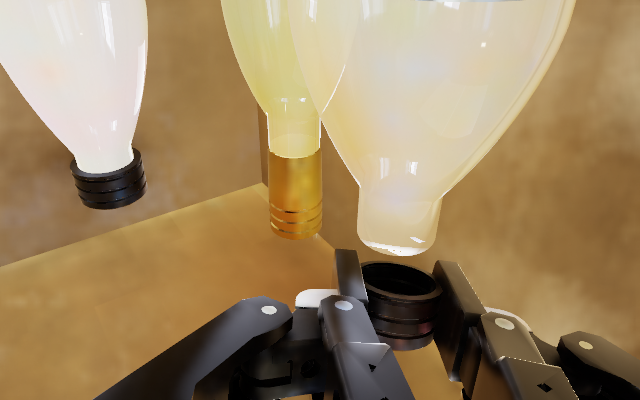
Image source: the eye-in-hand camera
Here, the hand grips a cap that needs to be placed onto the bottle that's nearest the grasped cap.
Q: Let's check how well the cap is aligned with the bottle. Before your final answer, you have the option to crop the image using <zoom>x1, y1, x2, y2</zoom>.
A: <zoom>270, 130, 490, 350</zoom>
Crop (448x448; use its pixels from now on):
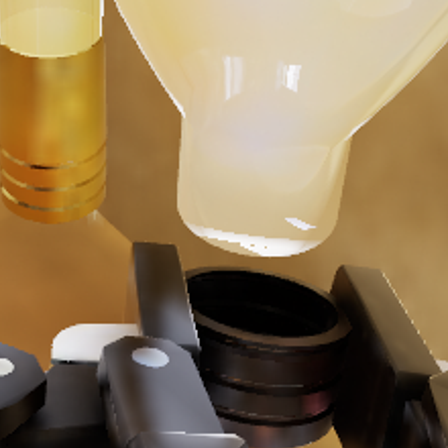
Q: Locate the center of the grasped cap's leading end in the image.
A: x=259, y=301
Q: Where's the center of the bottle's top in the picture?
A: x=256, y=205
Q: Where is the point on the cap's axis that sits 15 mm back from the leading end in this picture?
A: x=244, y=385
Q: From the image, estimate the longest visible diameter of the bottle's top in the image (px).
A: 159 px
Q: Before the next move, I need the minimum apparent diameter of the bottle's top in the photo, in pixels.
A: 93 px
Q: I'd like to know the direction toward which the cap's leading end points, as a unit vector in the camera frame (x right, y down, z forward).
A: [0.12, -0.96, -0.26]
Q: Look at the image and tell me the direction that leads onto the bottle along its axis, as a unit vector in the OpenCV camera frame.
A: [0.01, -0.83, -0.55]
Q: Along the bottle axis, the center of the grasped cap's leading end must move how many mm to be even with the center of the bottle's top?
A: 13.6 mm
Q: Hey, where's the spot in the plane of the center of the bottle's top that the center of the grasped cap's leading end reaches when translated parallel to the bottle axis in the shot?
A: x=268, y=234
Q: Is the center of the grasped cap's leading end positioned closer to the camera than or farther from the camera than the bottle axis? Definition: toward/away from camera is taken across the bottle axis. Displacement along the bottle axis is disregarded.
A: Closer
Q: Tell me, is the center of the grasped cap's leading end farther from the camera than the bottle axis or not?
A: No
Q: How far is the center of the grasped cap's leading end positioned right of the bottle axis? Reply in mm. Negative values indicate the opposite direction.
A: 2.3
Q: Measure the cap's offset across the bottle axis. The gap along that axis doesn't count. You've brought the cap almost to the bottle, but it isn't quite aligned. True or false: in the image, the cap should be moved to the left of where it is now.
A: True
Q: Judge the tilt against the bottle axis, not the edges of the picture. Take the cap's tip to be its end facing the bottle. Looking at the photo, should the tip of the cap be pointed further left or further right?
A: It should be pointed further left.
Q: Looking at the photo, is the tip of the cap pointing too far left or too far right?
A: It's pointing too far right.
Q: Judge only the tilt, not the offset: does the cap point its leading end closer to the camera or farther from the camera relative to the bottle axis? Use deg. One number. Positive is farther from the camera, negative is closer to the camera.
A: 20
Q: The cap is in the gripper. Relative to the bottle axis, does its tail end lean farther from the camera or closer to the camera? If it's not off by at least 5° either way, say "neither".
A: Closer
